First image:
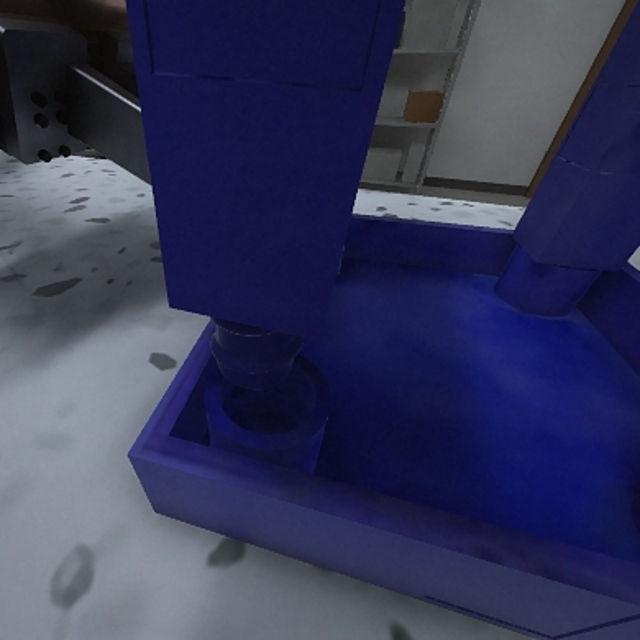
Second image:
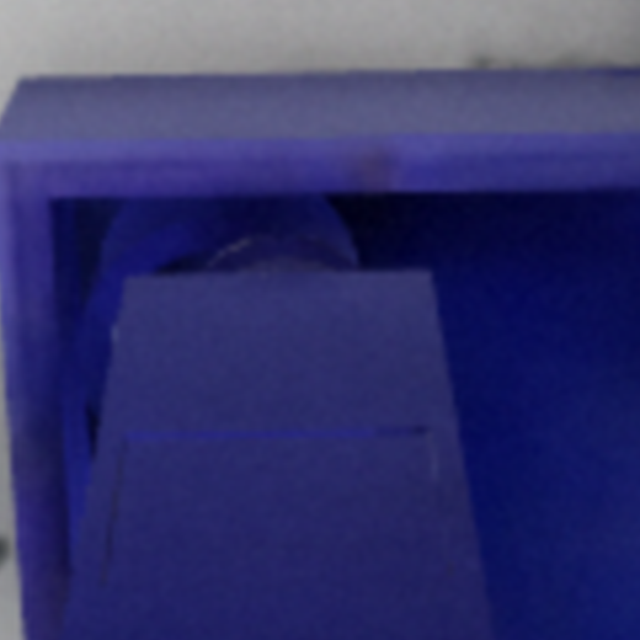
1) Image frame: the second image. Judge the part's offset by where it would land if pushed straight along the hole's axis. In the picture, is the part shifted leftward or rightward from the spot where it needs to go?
It's shifted rightward.
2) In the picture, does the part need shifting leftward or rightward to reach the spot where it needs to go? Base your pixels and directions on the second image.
It needs shifting leftward.
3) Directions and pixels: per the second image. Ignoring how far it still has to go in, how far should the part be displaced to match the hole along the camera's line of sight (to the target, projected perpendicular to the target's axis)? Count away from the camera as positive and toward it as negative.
+5.9 mm
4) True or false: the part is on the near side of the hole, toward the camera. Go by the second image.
True
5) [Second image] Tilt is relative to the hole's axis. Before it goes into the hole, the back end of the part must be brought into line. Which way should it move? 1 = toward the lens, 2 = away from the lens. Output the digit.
1
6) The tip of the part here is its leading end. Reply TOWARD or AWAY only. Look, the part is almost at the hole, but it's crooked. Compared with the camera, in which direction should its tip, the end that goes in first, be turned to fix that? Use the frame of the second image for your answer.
AWAY
